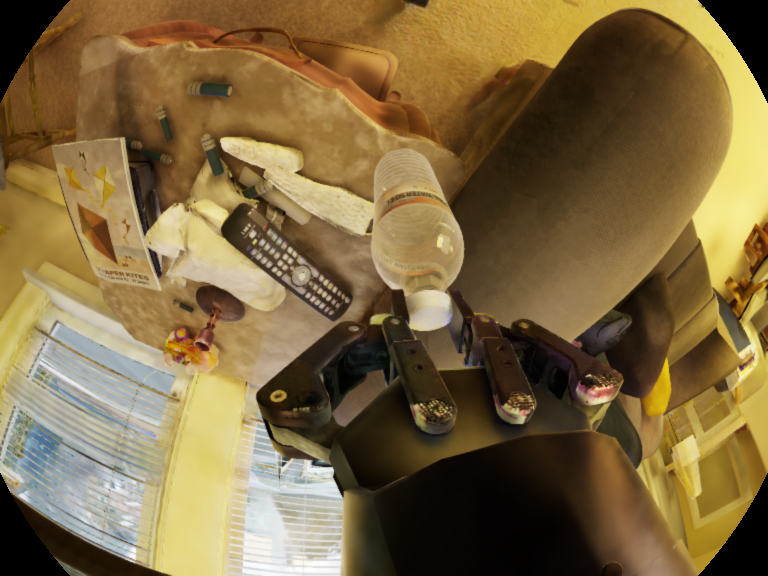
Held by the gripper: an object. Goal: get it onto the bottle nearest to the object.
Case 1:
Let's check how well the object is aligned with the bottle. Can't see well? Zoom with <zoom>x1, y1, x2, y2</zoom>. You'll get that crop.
<zoom>380, 260, 480, 360</zoom>
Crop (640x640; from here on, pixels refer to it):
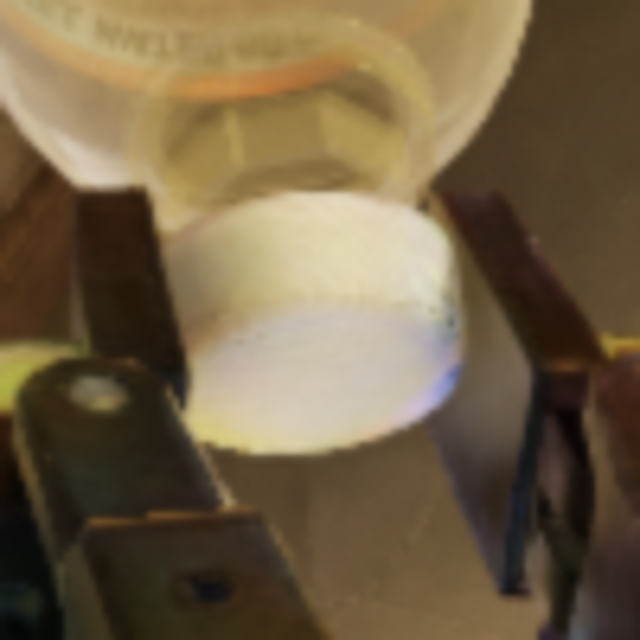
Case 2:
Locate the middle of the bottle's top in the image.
(297, 239)
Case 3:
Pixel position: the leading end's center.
(297, 280)
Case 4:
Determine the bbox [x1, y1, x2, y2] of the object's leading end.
[136, 189, 456, 360]
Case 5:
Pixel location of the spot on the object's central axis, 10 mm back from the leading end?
(308, 377)
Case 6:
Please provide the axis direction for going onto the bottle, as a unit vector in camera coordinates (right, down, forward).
[-0.02, -0.70, 0.71]
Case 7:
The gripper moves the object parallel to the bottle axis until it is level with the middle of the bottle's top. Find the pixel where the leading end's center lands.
(293, 251)
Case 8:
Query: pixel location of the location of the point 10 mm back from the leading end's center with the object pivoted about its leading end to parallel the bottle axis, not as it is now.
(311, 365)
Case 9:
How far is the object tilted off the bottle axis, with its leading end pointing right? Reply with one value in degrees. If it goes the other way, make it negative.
2
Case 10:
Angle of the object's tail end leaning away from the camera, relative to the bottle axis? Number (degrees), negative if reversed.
10
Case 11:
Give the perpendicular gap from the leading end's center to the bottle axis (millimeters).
1.7
